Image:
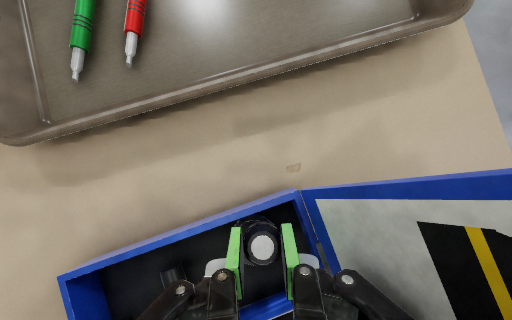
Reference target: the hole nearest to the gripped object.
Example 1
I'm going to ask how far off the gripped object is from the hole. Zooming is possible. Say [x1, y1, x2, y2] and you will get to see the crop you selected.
[210, 170, 320, 280]
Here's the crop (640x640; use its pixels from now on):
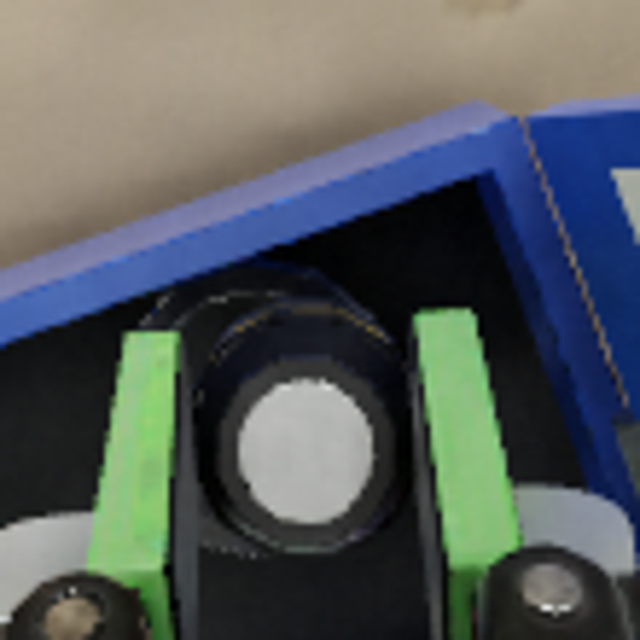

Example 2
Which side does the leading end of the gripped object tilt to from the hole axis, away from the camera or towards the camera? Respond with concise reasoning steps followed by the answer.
Leading end at (306, 407)
20 mm back along its center line: (305, 441)
If it were straight, that would be at (305, 460)
The difference has a component of 18.0 px towards the camera
At about 8.91 px/mm, that's 18.0 / 8.91 = 2.0 mm
Its back end leans asin(2.0 / 20) = 6° that way, so its leading end points away from the camera
Final answer: Away

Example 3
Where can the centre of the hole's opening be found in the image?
(256, 410)

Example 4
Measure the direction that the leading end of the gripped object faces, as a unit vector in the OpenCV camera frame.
[0.03, 0.17, 0.98]

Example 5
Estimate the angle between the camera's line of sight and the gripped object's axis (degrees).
11°

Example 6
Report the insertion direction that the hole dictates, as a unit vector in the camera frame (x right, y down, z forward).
[0.03, 0.07, 1.00]

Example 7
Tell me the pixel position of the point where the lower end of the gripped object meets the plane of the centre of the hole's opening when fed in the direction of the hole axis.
(306, 395)

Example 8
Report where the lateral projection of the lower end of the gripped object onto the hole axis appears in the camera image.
(255, 423)
